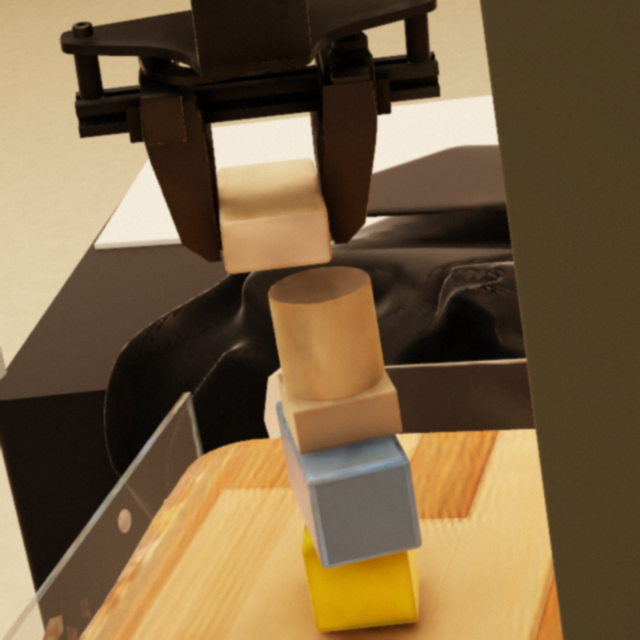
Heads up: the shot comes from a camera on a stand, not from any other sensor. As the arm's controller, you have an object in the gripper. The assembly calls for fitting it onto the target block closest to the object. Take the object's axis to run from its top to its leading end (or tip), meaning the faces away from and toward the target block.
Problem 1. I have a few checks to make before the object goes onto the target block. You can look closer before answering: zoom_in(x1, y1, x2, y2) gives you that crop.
zoom_in(130, 110, 440, 420)
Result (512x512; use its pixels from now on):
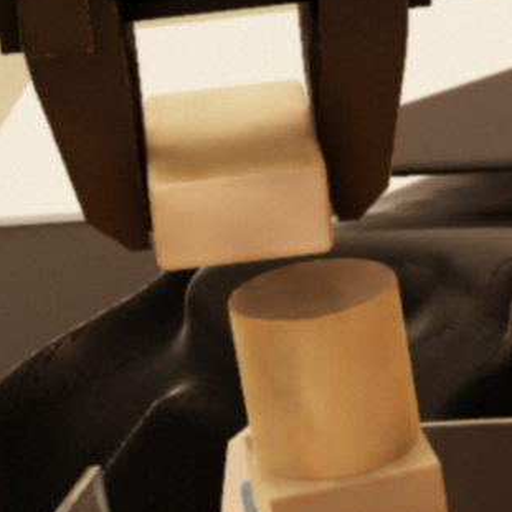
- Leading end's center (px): (238, 214)
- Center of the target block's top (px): (311, 288)
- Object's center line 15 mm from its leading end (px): (229, 130)
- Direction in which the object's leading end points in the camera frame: [0.10, 0.95, 0.31]
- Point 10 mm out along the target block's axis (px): (302, 233)
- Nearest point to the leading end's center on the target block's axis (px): (300, 222)
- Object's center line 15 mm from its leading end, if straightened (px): (224, 132)
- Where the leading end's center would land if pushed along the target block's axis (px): (250, 279)
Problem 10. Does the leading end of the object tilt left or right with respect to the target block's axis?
Left
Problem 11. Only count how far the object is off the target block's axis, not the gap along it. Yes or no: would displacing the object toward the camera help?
Yes
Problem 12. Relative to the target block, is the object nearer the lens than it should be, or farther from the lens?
Farther
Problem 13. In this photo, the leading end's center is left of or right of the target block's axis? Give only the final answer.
Left
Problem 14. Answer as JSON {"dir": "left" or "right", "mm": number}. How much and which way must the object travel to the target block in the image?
{"dir": "right", "mm": 10.2}
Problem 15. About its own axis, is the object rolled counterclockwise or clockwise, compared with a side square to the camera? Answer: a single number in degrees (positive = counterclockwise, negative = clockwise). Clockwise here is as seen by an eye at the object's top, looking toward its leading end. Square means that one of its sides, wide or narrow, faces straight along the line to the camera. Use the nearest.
+1
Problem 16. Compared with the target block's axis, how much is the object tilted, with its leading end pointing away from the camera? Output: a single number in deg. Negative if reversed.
-3
